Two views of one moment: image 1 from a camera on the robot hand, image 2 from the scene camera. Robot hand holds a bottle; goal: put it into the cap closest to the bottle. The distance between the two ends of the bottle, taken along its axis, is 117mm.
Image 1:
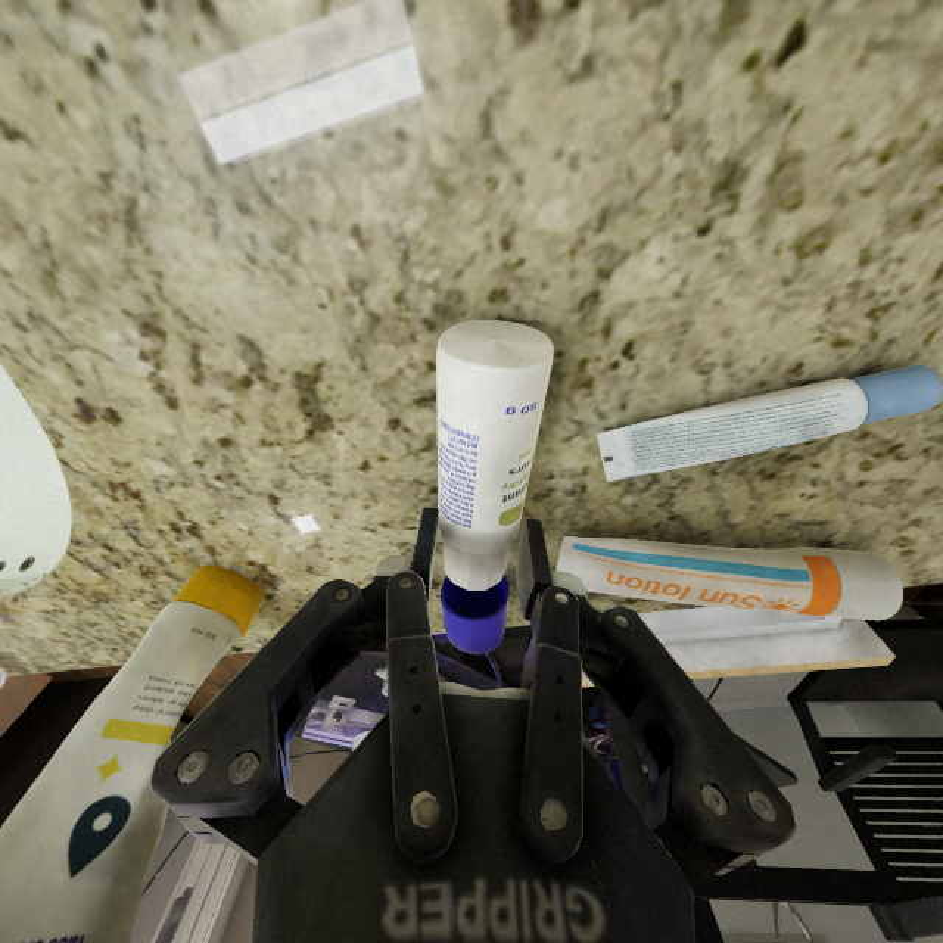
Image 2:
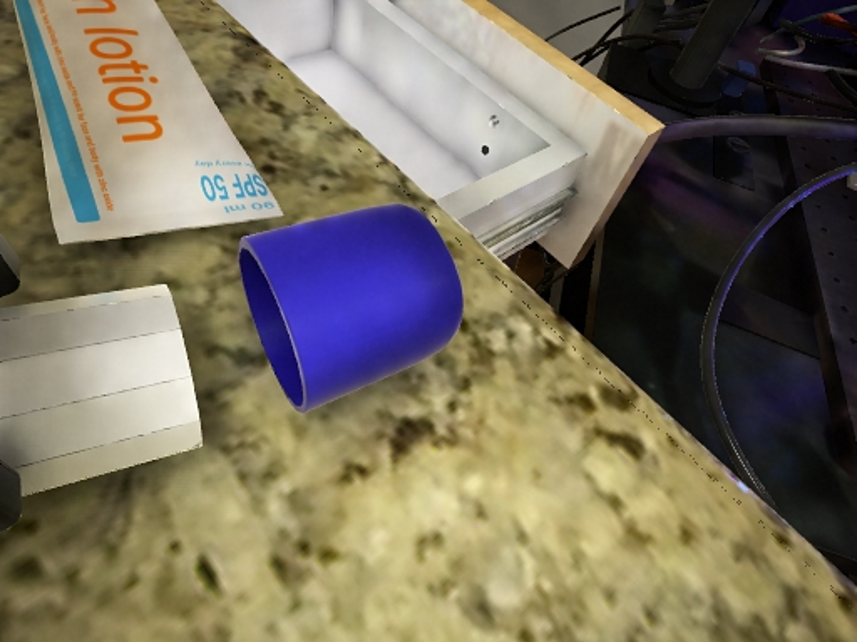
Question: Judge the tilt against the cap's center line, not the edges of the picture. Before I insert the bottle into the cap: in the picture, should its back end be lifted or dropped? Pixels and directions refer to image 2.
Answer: Dropped
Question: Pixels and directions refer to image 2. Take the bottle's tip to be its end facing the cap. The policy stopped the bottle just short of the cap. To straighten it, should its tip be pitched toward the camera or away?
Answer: Its tip should be pitched toward the camera.
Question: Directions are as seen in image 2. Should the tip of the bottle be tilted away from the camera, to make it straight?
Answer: No
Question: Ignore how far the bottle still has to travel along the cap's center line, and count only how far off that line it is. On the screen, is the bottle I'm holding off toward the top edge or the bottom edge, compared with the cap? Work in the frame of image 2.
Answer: bottom
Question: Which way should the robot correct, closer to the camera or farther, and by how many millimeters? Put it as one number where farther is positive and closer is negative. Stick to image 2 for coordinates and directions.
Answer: -3 mm
